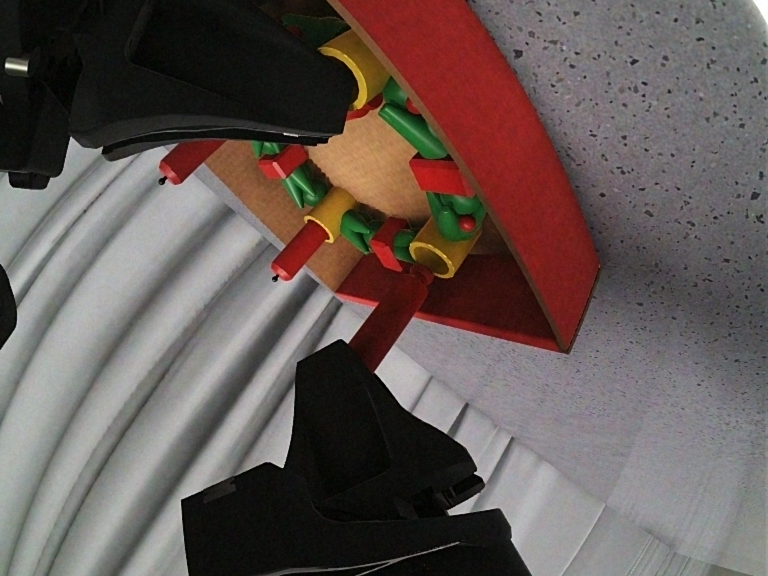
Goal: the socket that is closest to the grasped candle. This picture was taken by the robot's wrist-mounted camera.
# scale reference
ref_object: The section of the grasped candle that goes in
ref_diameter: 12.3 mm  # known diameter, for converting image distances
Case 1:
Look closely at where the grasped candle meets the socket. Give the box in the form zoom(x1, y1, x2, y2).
zoom(350, 220, 490, 360)
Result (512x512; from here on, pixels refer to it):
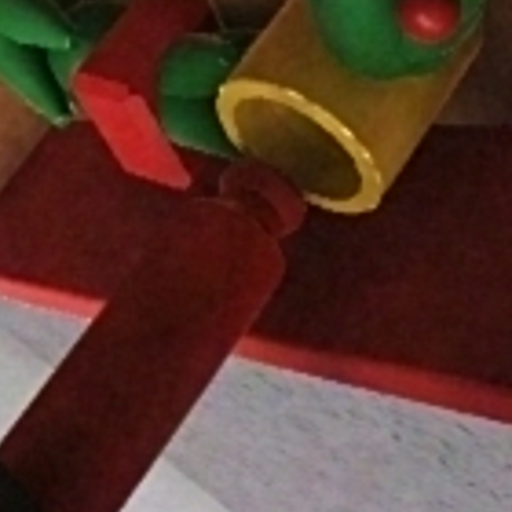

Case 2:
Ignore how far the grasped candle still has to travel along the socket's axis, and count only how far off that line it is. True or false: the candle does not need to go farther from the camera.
True

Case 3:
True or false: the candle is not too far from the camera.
False

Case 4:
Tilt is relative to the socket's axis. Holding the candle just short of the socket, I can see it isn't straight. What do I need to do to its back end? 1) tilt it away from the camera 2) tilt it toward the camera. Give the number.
1

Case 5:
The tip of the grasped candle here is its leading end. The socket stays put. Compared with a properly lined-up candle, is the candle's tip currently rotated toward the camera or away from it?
The tip is rotated 8.0° away from the camera.

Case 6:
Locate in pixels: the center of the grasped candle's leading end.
(269, 188)

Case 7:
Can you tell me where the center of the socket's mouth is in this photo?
(296, 149)

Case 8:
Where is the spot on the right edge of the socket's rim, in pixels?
(358, 194)

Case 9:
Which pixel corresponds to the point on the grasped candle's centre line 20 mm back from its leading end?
(188, 300)

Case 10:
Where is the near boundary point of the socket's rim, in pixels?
(316, 121)

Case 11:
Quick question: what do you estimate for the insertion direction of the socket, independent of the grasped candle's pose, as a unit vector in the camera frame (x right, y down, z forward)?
[0.58, -0.76, 0.30]

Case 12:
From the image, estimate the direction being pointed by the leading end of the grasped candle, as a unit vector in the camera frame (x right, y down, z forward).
[0.55, -0.71, 0.43]

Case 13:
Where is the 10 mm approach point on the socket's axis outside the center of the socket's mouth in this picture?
(252, 210)

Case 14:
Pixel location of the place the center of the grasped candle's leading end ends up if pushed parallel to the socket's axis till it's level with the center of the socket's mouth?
(274, 181)

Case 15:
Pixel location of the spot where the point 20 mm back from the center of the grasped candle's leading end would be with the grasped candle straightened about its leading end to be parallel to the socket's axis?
(183, 306)
